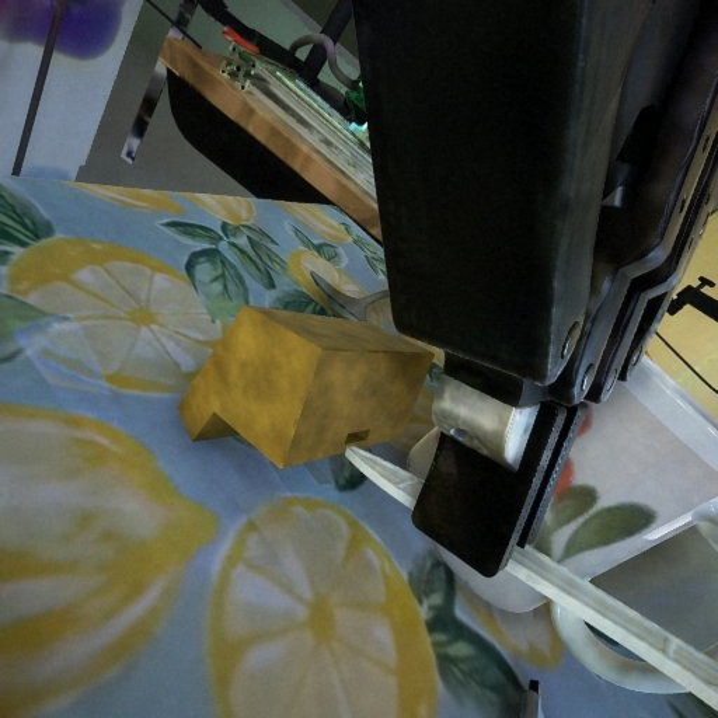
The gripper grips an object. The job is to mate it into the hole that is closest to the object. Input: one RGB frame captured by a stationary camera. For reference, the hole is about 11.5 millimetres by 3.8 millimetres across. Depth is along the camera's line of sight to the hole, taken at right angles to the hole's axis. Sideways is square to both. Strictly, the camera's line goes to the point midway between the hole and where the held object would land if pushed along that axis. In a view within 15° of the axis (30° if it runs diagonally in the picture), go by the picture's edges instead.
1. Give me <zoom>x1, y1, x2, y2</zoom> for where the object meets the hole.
<zoom>270, 400, 430, 560</zoom>
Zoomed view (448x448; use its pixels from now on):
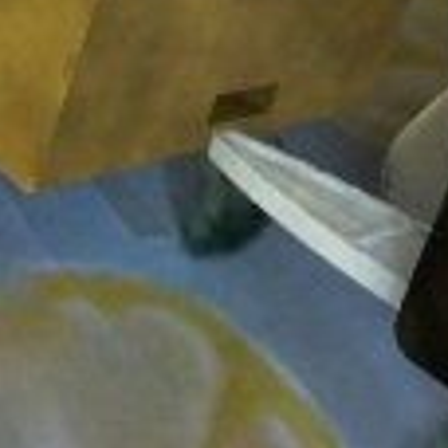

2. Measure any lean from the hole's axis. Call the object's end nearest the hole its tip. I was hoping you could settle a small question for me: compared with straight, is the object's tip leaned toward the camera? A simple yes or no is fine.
No

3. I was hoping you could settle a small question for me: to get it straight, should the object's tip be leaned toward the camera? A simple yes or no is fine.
Yes

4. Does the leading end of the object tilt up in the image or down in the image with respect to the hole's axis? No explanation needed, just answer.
down

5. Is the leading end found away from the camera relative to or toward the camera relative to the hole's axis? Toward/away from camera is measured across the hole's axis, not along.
toward

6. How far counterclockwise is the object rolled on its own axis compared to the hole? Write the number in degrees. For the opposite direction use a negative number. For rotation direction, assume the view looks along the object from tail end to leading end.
1

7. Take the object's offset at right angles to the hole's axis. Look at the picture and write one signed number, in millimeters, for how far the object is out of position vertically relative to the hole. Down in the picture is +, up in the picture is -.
+4.8 mm

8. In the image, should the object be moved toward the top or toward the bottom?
Top

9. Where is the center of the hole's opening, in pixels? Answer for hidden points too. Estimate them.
(243, 103)

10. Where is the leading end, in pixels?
(216, 139)

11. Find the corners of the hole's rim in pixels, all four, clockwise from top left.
(216, 95), (280, 82), (269, 111), (204, 127)

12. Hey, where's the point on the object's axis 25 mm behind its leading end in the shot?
(402, 258)

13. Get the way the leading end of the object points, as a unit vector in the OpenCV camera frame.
[-0.71, -0.30, 0.64]

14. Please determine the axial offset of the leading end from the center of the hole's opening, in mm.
0.6 mm

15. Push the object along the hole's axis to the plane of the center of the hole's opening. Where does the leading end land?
(211, 136)
